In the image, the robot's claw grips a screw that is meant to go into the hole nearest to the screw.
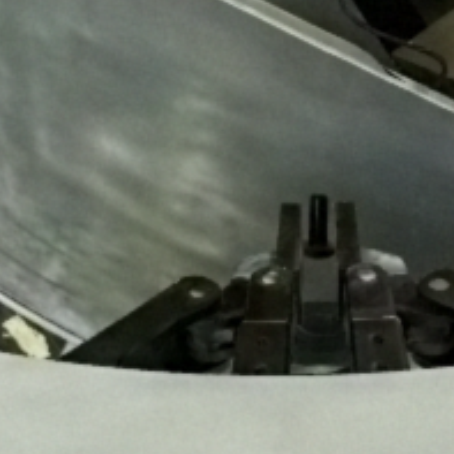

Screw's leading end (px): (317, 257)
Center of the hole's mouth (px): (322, 324)
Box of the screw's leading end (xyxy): [300, 252, 334, 262]
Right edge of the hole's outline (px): (344, 324)
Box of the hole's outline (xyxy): [300, 314, 344, 334]
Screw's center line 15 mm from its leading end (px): (318, 214)
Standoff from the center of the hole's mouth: 34 mm
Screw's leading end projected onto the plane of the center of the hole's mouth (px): (316, 344)
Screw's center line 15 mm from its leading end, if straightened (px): (318, 215)

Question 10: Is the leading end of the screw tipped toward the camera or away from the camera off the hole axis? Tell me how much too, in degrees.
6 degrees toward

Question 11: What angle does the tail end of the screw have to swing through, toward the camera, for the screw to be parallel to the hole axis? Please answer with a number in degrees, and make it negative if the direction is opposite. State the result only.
6

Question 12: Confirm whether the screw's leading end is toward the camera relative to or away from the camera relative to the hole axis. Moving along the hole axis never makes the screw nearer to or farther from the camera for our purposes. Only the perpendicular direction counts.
Toward
